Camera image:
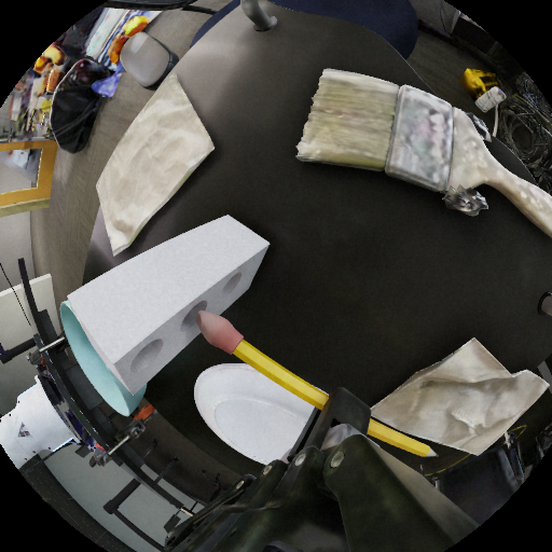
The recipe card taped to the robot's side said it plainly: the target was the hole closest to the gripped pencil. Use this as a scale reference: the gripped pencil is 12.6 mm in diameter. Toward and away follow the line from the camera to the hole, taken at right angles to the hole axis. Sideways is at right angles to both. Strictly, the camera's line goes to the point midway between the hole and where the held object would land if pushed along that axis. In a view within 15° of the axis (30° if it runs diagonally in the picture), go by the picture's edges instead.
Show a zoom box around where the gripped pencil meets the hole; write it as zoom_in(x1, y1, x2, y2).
zoom_in(140, 270, 280, 410)
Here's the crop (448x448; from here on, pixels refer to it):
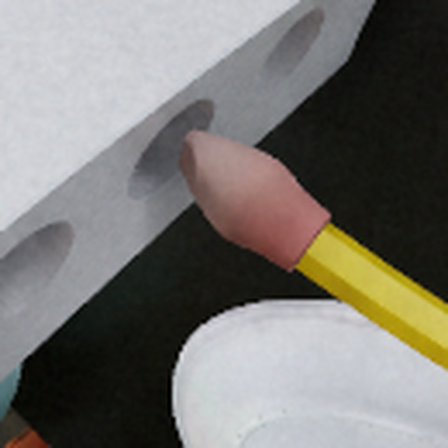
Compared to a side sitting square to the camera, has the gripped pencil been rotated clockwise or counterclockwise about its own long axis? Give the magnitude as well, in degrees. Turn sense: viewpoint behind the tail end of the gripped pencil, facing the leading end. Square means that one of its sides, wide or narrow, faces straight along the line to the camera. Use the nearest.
Clockwise, 31°
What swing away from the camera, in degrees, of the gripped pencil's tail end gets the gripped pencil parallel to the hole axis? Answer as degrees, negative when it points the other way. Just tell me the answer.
-3
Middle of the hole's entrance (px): [172, 149]
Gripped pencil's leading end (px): [184, 146]
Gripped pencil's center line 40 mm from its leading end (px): [427, 324]
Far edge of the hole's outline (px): [186, 161]
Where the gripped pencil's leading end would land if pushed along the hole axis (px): [176, 139]
